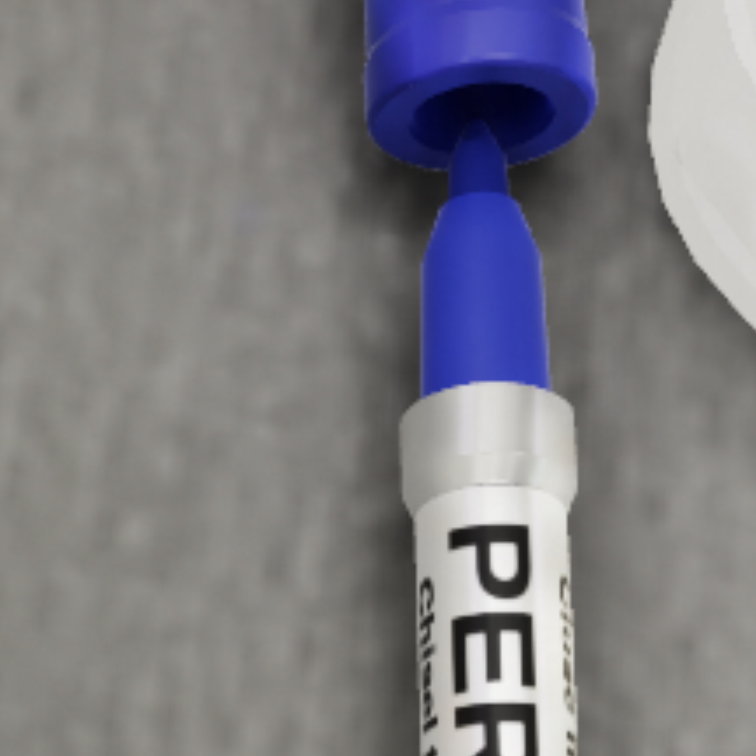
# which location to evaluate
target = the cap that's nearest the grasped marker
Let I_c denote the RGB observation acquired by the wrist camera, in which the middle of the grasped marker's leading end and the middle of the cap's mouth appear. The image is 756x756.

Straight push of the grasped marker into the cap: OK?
No. Swing the grasped marker's rear end 5° away from the camera, pivoting on its leading end. Then push it straight in.
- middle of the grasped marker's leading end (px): (475, 125)
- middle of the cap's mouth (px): (481, 119)
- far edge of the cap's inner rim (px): (483, 152)
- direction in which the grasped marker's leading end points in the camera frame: [0.01, -0.95, 0.32]
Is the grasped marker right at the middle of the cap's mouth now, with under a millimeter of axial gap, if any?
yes
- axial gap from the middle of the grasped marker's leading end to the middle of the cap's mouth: 0 mm
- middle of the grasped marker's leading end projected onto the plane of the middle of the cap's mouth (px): (475, 119)
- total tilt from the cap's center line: 5°
